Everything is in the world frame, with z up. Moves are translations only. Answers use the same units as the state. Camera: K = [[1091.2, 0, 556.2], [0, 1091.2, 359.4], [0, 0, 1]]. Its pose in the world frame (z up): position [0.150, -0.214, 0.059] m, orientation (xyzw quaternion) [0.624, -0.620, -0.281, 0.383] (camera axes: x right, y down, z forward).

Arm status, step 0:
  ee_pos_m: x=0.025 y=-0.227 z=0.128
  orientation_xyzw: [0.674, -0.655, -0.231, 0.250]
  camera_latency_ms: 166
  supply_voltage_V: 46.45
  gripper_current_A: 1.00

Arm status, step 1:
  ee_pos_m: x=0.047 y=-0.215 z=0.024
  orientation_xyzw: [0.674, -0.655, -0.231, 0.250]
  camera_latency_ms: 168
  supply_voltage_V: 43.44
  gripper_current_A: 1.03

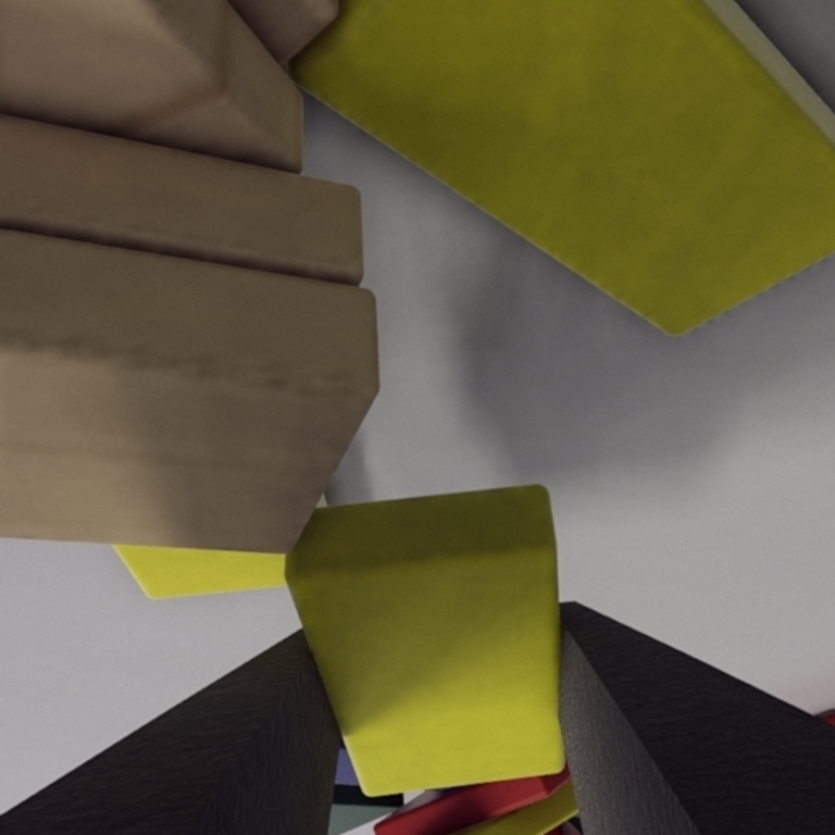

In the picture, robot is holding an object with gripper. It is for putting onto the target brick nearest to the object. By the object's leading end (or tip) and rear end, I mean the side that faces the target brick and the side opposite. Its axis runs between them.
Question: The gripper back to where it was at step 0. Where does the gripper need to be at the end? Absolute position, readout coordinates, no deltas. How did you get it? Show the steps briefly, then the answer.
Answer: Now at x=0.047 y=-0.215 z=0.024
Move by x=-0.022 y=-0.012 z=0.104
x: 0.047 - 0.022 = 0.025
y: -0.215 - 0.012 = -0.227
z: 0.024 + 0.104 = 0.128
Answer: x=0.025 y=-0.227 z=0.128
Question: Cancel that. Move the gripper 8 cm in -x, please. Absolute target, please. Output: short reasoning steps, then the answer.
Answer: Now at x=0.047 y=-0.215 z=0.024
Move by x=-0.080 y=0.000 z=0.000
x: 0.047 - 0.080 = -0.033
y: -0.215 + 0.000 = -0.215
z: 0.024 + 0.000 = 0.024
Answer: x=-0.033 y=-0.215 z=0.024
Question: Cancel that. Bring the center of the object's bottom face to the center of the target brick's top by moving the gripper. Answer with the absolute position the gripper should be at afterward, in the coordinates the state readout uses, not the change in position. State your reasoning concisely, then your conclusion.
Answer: Now at x=0.047 y=-0.215 z=0.024
Move by x=0.000 y=0.023 z=-0.014
x: 0.047 + 0.000 = 0.047
y: -0.215 + 0.023 = -0.192
z: 0.024 - 0.014 = 0.010
Answer: x=0.047 y=-0.192 z=0.010
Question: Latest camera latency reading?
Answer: 168 ms
